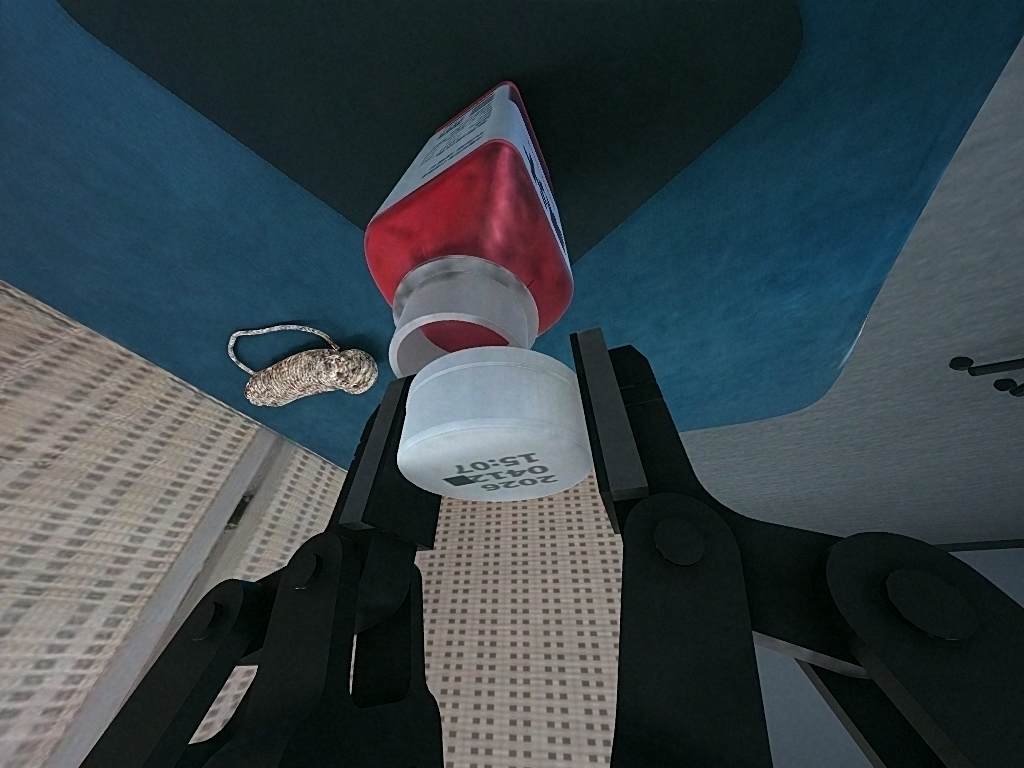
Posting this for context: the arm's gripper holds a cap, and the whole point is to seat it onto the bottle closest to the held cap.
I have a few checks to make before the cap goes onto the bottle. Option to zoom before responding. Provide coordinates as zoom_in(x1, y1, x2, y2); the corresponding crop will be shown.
zoom_in(360, 180, 780, 600)
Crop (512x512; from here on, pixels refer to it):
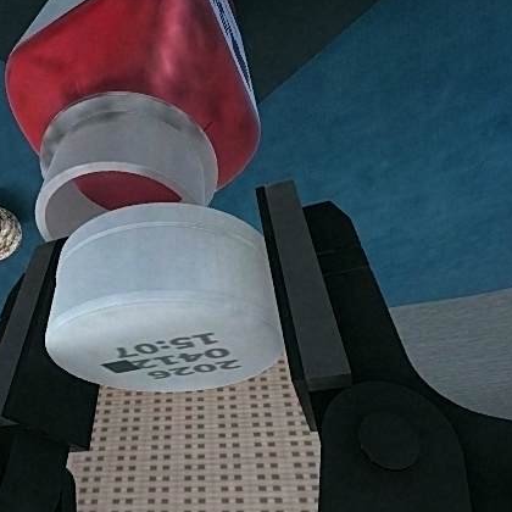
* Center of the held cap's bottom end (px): [168, 273]
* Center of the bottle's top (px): [122, 231]
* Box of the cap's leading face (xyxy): [60, 201, 273, 320]
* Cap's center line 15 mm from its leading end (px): [167, 348]
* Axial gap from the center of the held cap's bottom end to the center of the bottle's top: 8 mm
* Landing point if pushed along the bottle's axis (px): [169, 241]
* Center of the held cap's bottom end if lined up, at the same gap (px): [116, 263]
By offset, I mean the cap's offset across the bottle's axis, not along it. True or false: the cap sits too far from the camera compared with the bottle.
True
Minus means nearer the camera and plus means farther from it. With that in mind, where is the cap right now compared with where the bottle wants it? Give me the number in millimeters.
+2 mm
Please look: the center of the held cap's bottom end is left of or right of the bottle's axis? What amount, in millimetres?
Right, 10 mm
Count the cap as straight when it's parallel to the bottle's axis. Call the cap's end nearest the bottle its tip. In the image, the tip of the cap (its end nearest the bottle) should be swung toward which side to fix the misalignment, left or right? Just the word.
right
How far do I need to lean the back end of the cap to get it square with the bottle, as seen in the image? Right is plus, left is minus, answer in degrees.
-2°
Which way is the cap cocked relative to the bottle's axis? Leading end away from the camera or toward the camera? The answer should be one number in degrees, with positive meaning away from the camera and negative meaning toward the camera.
-3
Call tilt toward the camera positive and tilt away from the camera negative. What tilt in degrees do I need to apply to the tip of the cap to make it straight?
-3°
